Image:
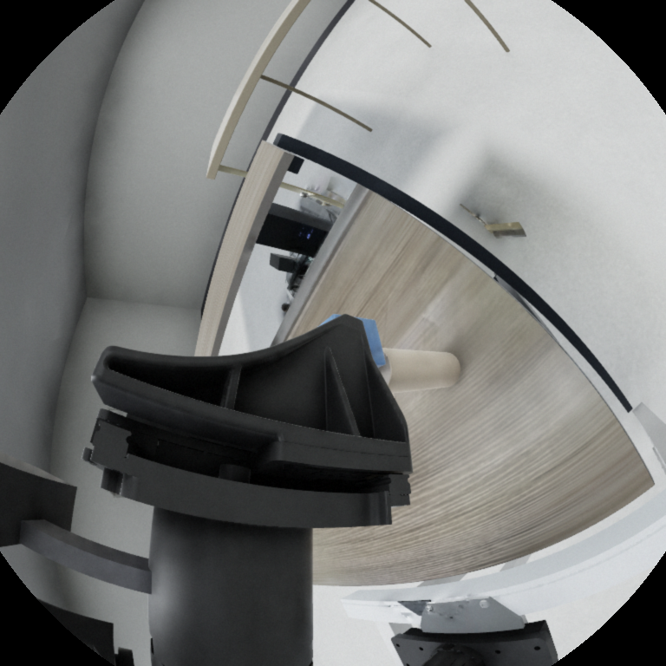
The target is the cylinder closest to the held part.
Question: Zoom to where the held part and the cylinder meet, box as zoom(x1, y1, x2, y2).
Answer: zoom(270, 250, 440, 420)
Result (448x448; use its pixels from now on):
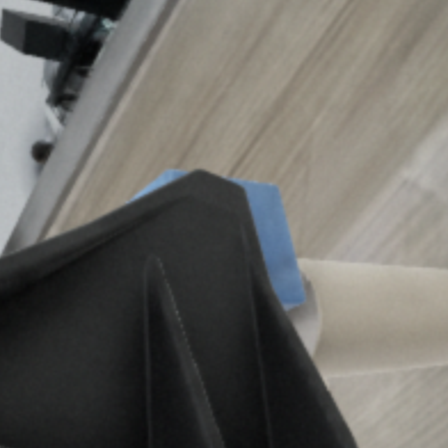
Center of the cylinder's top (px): [273, 319]
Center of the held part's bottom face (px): [248, 265]
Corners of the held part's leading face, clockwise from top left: [199, 235], [278, 182], [307, 301], [220, 342]
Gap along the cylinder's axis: 11 mm
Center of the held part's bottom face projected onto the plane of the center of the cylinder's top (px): [284, 267]

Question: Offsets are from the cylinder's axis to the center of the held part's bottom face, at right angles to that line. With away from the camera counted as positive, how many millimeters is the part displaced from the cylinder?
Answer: -3 mm

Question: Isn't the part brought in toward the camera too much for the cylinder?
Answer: Yes

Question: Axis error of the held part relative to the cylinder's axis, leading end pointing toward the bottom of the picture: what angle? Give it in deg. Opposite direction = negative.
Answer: 0

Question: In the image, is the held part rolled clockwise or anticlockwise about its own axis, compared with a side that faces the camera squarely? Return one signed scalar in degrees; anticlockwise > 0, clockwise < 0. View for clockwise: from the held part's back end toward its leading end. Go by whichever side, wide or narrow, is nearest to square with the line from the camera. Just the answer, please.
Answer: 23

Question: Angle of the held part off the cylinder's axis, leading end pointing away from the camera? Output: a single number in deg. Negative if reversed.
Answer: -1
